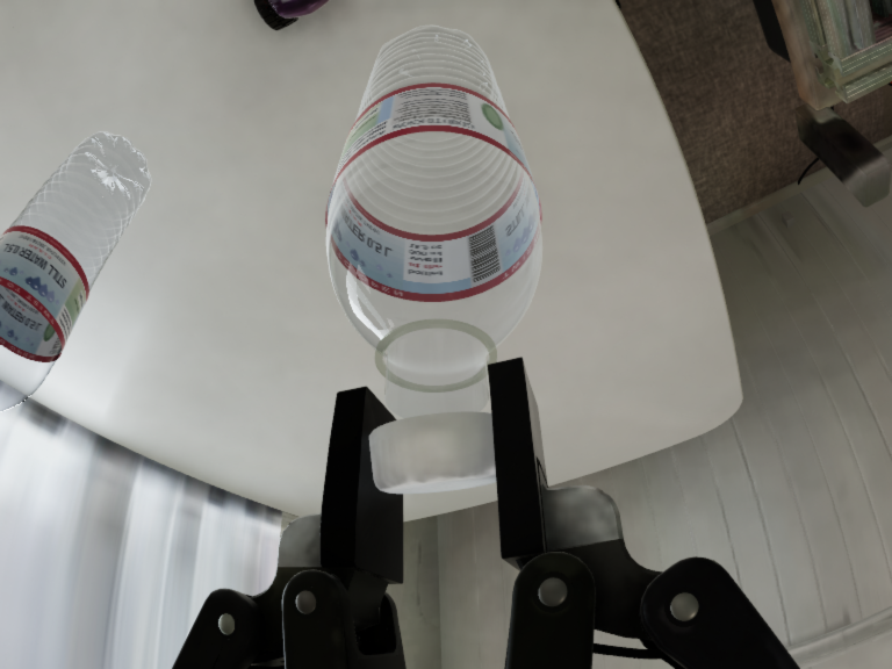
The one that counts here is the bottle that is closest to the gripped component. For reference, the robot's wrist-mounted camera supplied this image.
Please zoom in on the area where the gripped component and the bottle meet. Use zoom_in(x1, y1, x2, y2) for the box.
zoom_in(320, 330, 560, 570)
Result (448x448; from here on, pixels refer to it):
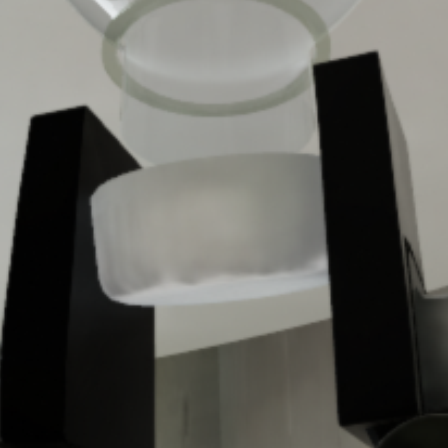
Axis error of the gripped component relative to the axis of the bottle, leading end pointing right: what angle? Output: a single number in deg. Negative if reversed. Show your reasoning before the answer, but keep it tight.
Leading end at (220, 186)
10 mm back along its center line: (230, 275)
If it were straight, that would be at (222, 271)
The difference has a component of 7.6 px right
At about 9.5 px/mm, that's 7.6 / 9.5 = 0.8 mm
Its tail end leans asin(0.8 / 10) = 5° that way, so its leading end points left
=> -5
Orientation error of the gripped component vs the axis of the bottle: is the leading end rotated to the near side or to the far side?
Near side
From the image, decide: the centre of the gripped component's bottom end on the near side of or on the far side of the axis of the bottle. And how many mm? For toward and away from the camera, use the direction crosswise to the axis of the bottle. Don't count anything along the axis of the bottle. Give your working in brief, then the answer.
Leading end at (220, 186), bottle at (218, 130)
Gap along the axis ≈ 7.2 mm
Pushed straight on, it lands at (218, 130)
Its miss has a component of 0.3 px to the far side
Scale that way ≈ 4.4 px/mm
Offset = 0.3 / 4.4 = 0.1 mm
=> 0.1 mm to the far side
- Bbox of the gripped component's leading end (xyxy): [90, 151, 348, 213]
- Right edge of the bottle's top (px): (317, 127)
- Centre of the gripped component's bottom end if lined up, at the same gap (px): (219, 186)
